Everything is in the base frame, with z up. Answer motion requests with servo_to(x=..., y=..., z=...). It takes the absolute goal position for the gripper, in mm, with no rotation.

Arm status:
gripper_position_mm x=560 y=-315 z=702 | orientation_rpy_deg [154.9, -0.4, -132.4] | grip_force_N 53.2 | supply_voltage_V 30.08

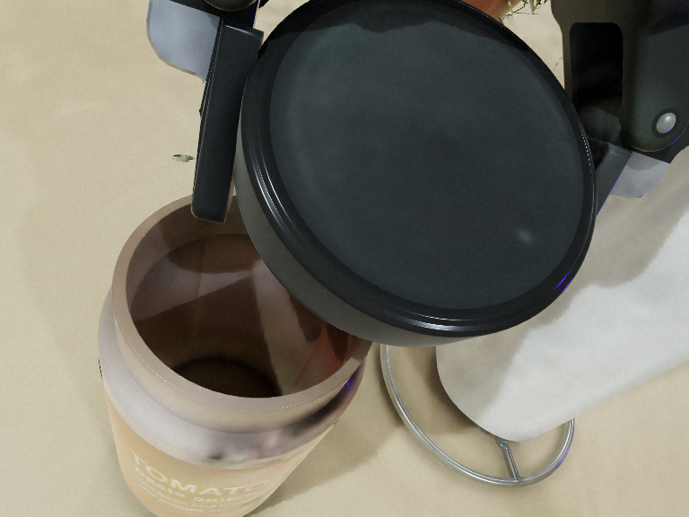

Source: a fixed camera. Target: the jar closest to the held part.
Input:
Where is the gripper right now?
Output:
x=560 y=-315 z=702
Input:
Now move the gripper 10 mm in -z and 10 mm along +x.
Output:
servo_to(x=570, y=-315, z=692)
